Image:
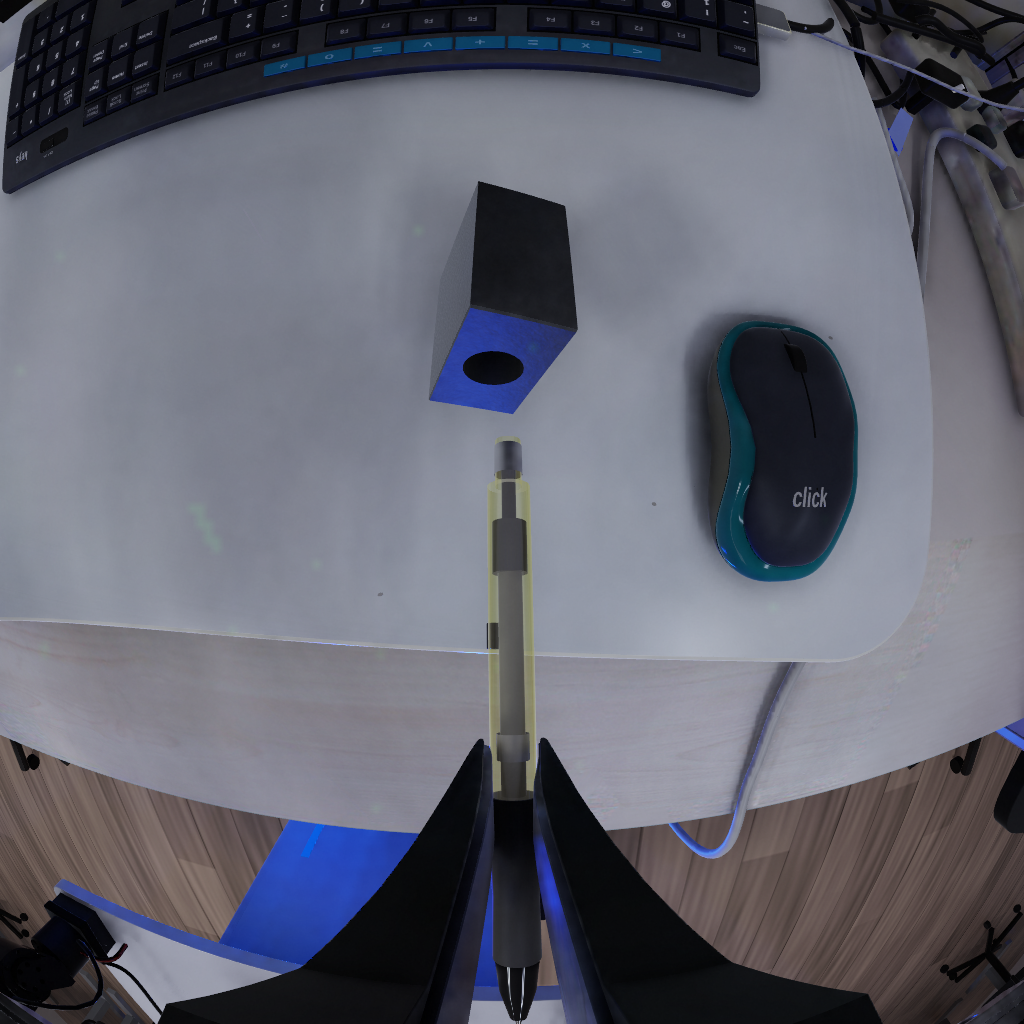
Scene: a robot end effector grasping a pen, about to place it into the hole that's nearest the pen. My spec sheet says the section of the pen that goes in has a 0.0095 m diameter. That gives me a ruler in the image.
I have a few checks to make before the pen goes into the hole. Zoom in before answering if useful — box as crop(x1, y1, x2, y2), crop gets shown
crop(300, 270, 630, 600)
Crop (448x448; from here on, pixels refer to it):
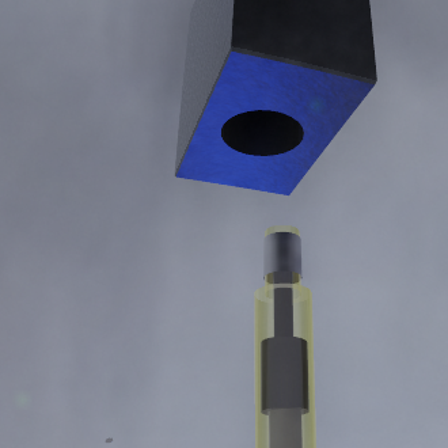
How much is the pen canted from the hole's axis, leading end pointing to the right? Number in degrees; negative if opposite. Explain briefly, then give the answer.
Leading end at (282, 232)
30 mm back along its center line: (285, 405)
If it were straight, that would be at (281, 405)
The difference has a component of 3.1 px to the right
At about 6.36 px/mm, that's 3.1 / 6.36 = 0.5 mm
Its back end leans asin(0.5 / 30) = 1° that way, so its leading end points to the left
Answer: -1
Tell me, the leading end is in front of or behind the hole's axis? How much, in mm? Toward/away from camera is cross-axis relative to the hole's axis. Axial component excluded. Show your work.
Leading end at (282, 232), hole at (262, 134)
Gap along the axis ≈ 12.6 mm
Pushed straight in, it lands at (282, 169)
Its miss has a component of 35.5 px away from the viewer
Scale that way ≈ 3.11 px/mm
Offset = 35.5 / 3.11 = 11.4 mm
Answer: behind, 11.4 mm
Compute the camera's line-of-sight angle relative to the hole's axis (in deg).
56 degrees
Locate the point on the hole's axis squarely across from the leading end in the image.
(261, 200)
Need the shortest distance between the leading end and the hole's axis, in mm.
11.9 mm
